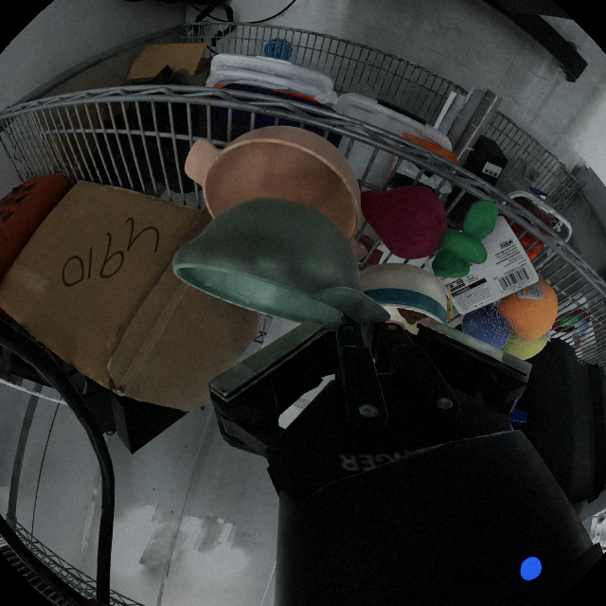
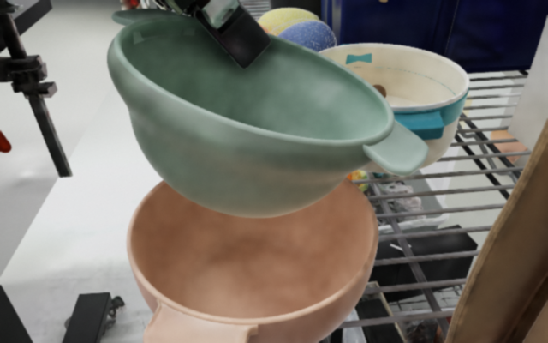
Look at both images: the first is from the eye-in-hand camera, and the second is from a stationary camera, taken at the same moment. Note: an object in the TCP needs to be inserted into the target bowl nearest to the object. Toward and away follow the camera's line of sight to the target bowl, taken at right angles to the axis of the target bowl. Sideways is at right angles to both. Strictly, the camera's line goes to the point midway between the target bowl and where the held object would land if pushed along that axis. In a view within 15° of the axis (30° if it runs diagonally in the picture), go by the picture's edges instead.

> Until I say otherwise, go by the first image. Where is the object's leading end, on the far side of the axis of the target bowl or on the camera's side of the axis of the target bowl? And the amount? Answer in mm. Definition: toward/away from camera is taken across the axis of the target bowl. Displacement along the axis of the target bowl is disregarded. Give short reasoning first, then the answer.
The first image: leading end at (289, 230), target bowl at (276, 212)
The second image: leading end at (233, 167), target bowl at (254, 218)
Let g be the gap along the axis, d the offset away from the first image's camera, and s the offset to the right in the first image
s ≈ 13.8 mm
In the first image it looks 6.9 mm out along the axis: 0.72 g + 0.69 d - 0.03 s = 6.9
In the second image it looks -8.6 mm across the axis (right is positive): 0.99 d + 0.11 s = -8.6
Solving: g = 20.0 mm, d = -10.2 mm
So: 10.2 mm to the camera's side
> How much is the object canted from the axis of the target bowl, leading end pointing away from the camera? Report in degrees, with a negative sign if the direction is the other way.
-17
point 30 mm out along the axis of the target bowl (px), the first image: (261, 241)
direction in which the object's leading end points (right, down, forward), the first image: [0.27, -0.95, 0.18]
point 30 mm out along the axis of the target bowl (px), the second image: (251, 167)
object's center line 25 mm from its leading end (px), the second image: (247, 122)
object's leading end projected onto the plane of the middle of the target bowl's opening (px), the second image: (236, 199)
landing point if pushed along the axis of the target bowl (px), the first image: (297, 210)
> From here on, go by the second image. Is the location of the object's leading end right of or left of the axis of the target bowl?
left
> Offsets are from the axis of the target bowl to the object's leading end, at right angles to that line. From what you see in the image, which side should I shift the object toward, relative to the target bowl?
The right
